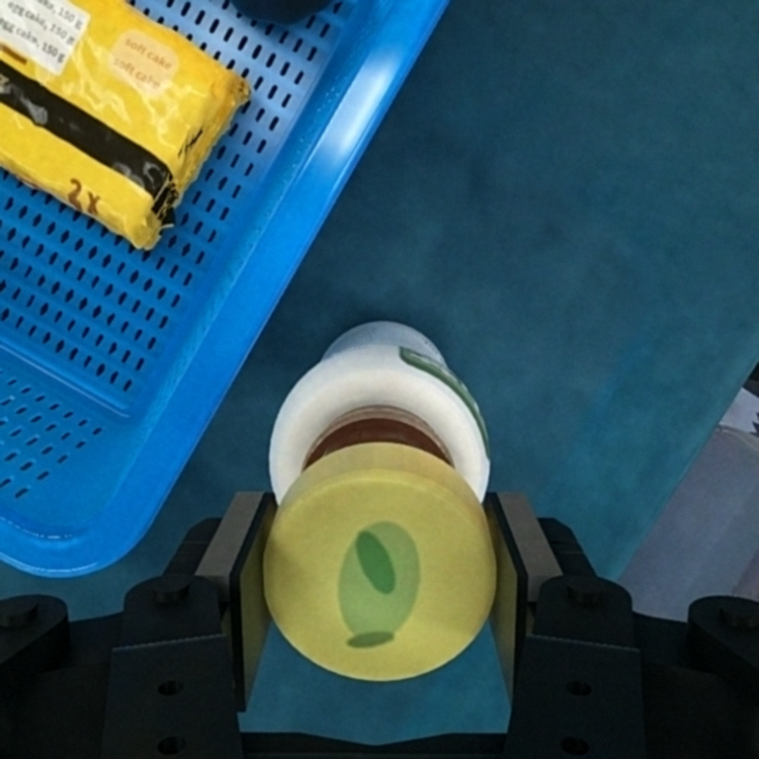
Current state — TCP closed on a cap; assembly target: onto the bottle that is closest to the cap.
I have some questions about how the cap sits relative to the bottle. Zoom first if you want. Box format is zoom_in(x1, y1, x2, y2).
zoom_in(140, 299, 600, 759)
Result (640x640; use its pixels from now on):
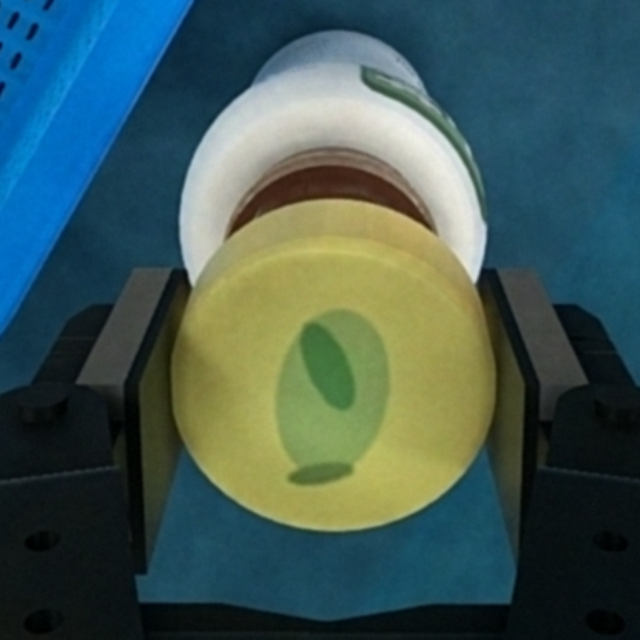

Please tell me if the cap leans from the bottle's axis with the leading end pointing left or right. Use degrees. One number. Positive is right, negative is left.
1

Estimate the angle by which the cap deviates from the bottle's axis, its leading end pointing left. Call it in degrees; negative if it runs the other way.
-1

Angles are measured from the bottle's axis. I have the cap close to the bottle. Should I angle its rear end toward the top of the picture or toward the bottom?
Top

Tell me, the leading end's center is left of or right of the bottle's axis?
Right

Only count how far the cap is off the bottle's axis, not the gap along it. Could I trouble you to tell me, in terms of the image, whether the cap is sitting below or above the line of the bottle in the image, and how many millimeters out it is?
Above, 4 mm

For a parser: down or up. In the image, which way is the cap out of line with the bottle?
up

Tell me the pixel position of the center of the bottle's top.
[330, 290]

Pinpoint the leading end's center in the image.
[334, 335]

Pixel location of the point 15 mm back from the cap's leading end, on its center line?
[332, 393]

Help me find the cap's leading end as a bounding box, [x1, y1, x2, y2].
[185, 195, 483, 466]

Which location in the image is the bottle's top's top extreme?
[330, 189]

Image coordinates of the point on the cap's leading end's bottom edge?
[335, 466]

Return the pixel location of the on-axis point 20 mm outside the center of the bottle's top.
[328, 327]

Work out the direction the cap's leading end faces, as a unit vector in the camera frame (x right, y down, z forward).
[0.02, -0.28, 0.96]

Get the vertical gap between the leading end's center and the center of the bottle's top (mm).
38 mm

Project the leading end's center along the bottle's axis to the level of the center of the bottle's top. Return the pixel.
[336, 264]

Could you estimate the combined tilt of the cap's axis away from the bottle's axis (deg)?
10°
